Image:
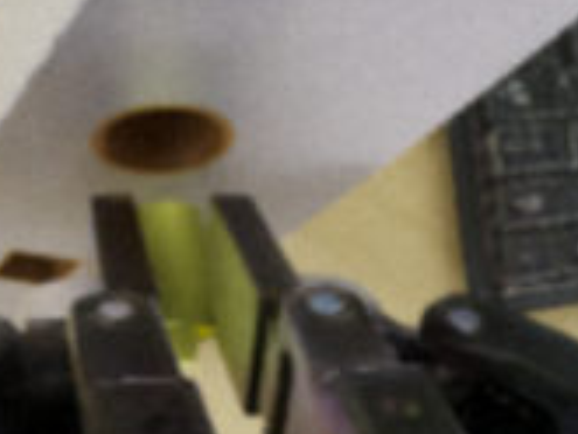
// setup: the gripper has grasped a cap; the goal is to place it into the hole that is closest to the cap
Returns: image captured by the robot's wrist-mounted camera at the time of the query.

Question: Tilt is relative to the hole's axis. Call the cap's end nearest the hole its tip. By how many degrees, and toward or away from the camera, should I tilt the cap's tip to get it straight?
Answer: 5 degrees, away from the camera.
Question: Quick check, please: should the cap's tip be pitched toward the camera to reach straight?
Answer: No
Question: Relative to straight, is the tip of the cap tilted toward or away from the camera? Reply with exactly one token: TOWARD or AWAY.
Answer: TOWARD
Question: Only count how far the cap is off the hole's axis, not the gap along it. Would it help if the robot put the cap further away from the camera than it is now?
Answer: No
